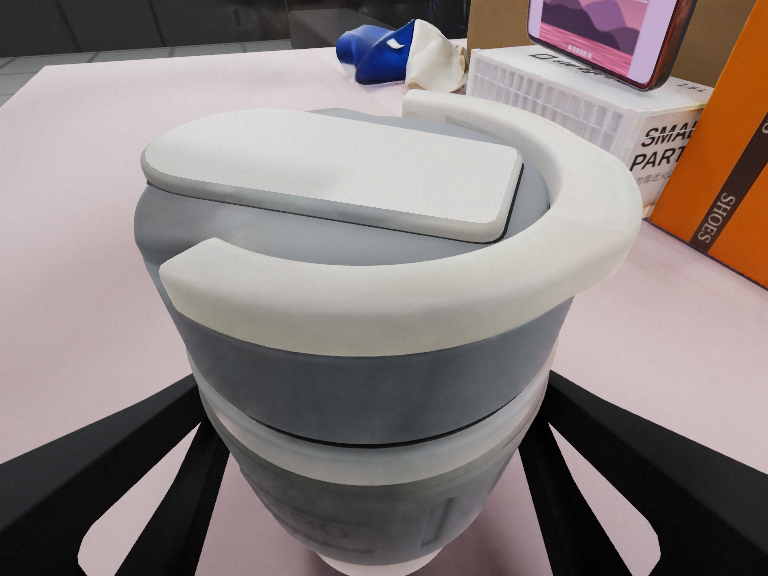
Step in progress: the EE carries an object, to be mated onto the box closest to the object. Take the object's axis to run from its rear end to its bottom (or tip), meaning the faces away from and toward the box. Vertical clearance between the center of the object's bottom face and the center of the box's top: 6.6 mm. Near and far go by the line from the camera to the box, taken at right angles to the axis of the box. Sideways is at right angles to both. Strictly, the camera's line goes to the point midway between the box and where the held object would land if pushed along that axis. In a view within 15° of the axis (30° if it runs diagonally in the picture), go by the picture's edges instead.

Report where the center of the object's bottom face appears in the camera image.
(582, 62)
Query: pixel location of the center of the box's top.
(583, 68)
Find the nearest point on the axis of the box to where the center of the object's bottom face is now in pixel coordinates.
(586, 60)
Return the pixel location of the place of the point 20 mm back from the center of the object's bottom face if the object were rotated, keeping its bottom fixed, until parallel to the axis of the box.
(590, 34)
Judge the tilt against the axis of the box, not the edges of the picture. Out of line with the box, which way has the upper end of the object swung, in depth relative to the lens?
Toward the lens
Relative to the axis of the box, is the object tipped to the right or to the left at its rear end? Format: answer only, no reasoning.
left
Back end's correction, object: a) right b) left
a
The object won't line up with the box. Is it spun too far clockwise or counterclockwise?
It's spun 4.8° too far clockwise.
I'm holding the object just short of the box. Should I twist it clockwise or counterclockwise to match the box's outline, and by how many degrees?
Counterclockwise, 4.8 degrees.
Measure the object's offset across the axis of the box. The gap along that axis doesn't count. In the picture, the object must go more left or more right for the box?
More right
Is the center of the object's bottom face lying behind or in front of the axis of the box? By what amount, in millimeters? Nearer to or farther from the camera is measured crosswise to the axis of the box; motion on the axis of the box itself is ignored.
Can't tell exactly from this view: probably between 20.0 mm in front and 4.0 mm in front. A closer look or another angle would help.
